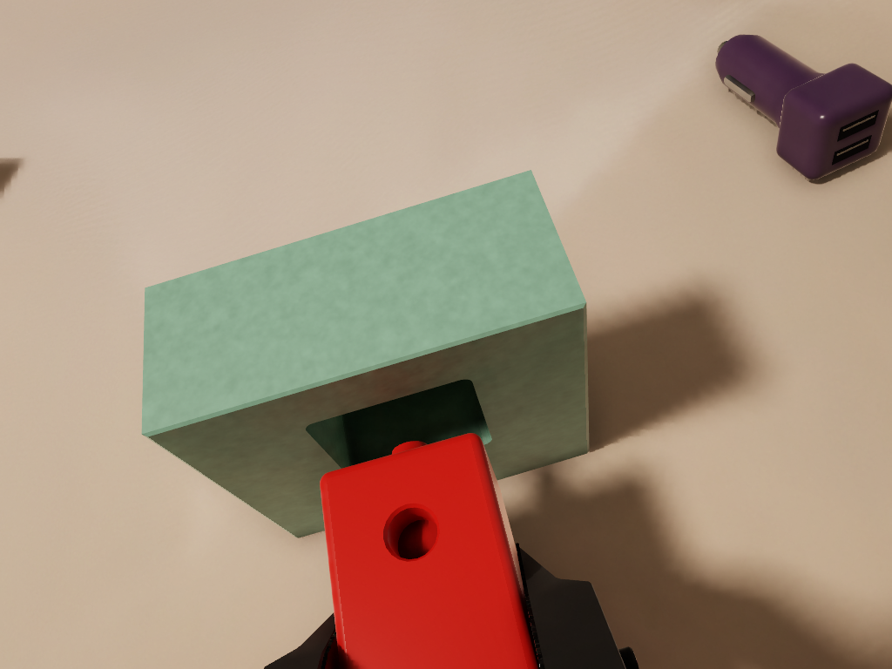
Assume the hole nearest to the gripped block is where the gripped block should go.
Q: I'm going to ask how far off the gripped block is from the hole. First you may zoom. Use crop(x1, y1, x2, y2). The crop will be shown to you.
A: crop(200, 279, 590, 669)
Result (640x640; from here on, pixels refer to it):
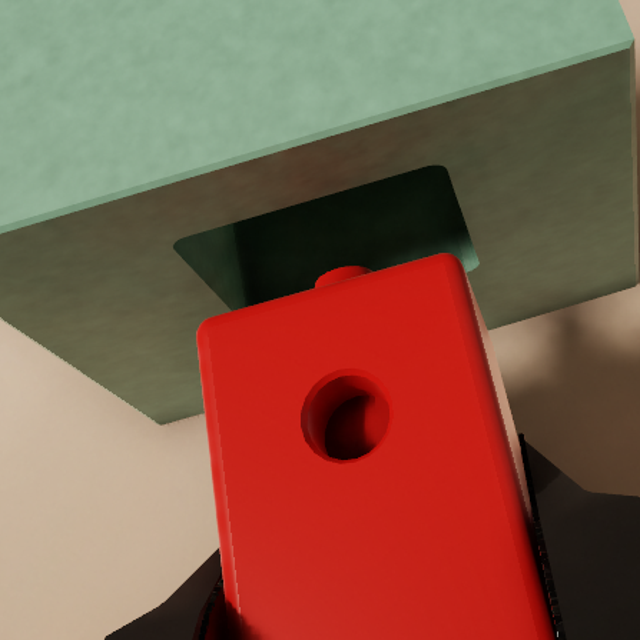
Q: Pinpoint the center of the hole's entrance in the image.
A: (338, 256)
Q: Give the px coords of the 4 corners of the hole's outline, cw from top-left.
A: (167, 242), (444, 161), (481, 268), (253, 333)
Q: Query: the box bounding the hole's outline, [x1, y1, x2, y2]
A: [167, 161, 481, 333]
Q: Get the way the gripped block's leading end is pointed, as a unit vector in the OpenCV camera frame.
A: [-0.20, -0.81, 0.55]
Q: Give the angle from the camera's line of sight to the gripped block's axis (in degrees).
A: 65
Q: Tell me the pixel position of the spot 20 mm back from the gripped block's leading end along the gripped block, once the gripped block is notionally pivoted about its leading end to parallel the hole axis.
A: (371, 409)
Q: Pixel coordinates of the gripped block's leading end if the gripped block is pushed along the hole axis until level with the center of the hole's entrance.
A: (341, 263)
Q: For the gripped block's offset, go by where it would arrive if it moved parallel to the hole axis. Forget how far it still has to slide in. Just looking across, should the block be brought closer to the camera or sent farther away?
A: closer
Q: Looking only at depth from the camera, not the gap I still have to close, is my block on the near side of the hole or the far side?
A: It's on the far side.
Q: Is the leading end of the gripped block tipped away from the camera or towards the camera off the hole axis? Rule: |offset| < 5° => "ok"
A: ok
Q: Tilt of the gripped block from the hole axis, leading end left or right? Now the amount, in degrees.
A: 1° right
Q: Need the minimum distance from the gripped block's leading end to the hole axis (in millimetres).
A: 2
